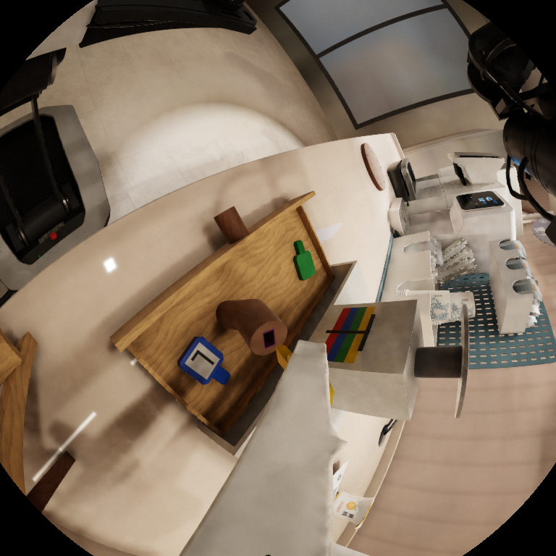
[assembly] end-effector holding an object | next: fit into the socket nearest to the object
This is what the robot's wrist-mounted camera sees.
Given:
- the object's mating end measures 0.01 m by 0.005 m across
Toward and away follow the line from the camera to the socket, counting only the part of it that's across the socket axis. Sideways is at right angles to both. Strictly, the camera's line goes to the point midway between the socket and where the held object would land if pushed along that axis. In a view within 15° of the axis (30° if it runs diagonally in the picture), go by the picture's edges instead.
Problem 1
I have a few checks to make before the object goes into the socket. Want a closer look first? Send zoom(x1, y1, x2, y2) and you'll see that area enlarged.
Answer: zoom(220, 280, 320, 380)
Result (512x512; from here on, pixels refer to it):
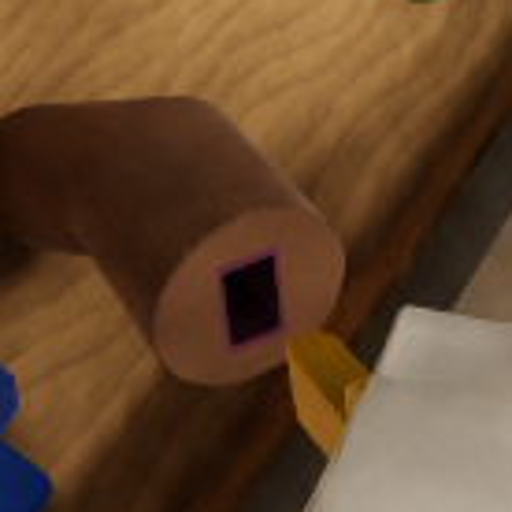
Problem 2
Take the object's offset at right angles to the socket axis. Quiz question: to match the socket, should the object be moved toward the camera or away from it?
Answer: Away from it
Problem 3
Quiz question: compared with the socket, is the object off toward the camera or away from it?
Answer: Toward it
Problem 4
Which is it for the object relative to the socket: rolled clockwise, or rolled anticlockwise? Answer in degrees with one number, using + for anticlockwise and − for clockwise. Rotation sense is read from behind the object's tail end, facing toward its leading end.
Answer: 2.3
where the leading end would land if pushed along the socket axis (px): (226, 269)
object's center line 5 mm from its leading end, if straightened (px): (328, 393)
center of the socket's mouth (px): (252, 301)
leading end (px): (301, 361)
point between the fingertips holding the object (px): (466, 490)
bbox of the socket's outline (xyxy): [222, 253, 280, 347]
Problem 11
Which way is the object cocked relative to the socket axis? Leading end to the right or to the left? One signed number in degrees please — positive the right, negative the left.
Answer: 0.0
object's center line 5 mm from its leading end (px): (328, 393)
